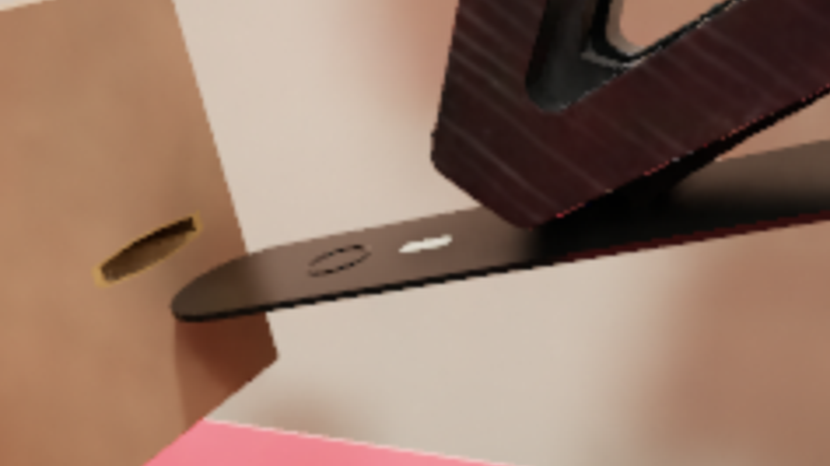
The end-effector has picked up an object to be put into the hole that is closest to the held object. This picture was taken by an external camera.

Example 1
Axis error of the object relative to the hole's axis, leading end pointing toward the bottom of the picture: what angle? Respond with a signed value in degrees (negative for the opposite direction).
-1.0
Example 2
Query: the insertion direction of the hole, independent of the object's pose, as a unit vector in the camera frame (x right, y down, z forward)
[-0.81, 0.15, 0.57]
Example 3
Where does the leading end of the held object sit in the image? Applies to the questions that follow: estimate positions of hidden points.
(183, 293)
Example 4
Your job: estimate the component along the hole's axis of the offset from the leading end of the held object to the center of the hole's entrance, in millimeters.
0.6
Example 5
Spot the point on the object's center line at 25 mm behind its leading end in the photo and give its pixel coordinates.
(410, 253)
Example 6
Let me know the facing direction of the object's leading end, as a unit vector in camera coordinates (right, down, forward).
[-0.81, 0.13, 0.57]
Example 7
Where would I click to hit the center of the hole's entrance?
(151, 249)
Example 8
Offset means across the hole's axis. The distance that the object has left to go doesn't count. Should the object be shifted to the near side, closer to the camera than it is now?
Yes
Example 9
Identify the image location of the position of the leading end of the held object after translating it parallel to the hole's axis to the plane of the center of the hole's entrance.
(178, 294)
